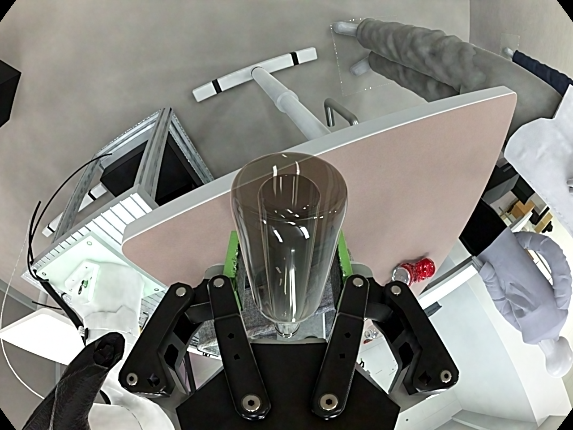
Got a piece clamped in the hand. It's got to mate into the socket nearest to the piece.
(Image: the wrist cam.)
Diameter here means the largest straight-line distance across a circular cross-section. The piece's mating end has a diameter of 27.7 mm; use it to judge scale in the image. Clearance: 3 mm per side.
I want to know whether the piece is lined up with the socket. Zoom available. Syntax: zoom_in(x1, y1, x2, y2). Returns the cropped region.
zoom_in(200, 250, 340, 390)
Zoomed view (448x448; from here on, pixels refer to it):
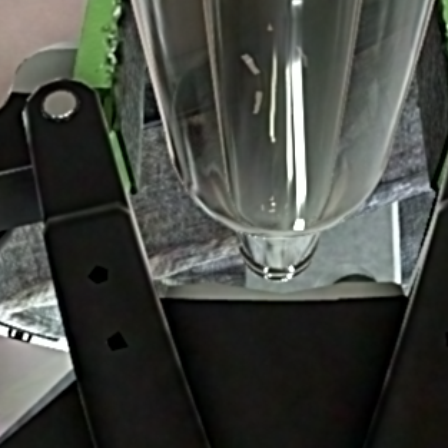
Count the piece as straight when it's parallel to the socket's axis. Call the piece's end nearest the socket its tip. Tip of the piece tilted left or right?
Left
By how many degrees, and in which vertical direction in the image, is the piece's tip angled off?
6° down
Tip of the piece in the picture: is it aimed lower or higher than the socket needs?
lower
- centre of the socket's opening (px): (346,296)
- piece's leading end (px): (277,247)
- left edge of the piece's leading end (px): (240,246)
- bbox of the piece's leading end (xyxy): [240, 214, 314, 282]
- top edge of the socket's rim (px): (345,263)
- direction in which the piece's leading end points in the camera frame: [0.00, 0.70, 0.72]
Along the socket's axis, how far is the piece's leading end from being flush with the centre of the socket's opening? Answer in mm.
Can't tell exactly when looking along the axis: probably 111 to 151 mm. A side view would settle it.
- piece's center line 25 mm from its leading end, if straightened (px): (259,232)
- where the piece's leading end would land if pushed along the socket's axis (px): (337,296)
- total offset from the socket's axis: 4.3 mm
